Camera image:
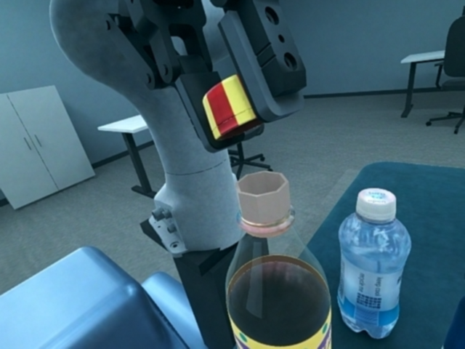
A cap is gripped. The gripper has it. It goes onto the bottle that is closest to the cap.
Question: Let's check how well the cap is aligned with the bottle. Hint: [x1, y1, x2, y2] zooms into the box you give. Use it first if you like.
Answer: [180, 70, 360, 250]
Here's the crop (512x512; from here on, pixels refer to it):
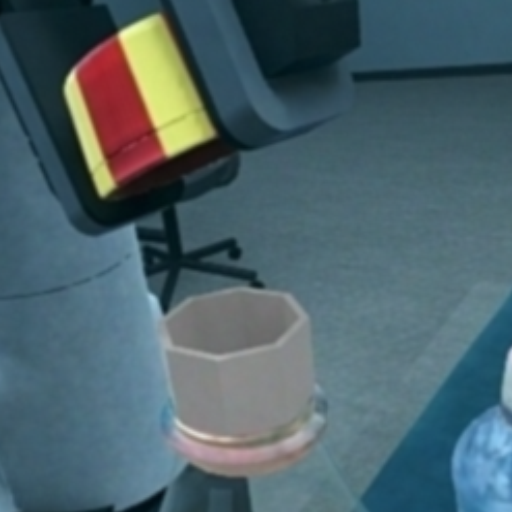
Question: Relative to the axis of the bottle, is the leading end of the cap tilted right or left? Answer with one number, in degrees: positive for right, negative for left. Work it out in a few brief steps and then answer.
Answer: Leading end at [198, 159]
10 mm back along its center line: [172, 98]
If it were straight, that would be at [188, 92]
The difference has a component of 17.5 px left
At about 6.81 px/mm, that's 17.5 / 6.81 = 2.6 mm
Its rear end leans asin(2.6 / 10) = 15° that way, so its leading end points right
Answer: 15
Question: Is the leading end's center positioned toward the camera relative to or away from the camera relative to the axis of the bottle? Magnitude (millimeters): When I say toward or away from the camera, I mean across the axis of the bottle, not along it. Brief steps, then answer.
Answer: Leading end at [198, 159], bottle at [230, 319]
Gap along the axis ≈ 28.8 mm
Pushed straight on, it lands at [222, 325]
Its miss has a component of 4.7 px toward the camera
Scale that way ≈ 2.75 px/mm
Offset = 4.7 / 2.75 = 1.7 mm
Answer: toward, 1.7 mm
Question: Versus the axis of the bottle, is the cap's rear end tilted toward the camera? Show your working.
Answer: If it were straight, the cap would be seen about 76° from end-on
It's seen about 97° from end-on
Its rear end leans 97 - 76 = 21° away from the camera, so its leading end points toward the camera
Answer: no
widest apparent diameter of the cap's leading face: 213 px
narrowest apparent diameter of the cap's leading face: 26 px
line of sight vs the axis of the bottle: 62 deg
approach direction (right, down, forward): [0.17, 0.89, 0.42]
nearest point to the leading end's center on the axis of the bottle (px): [207, 155]
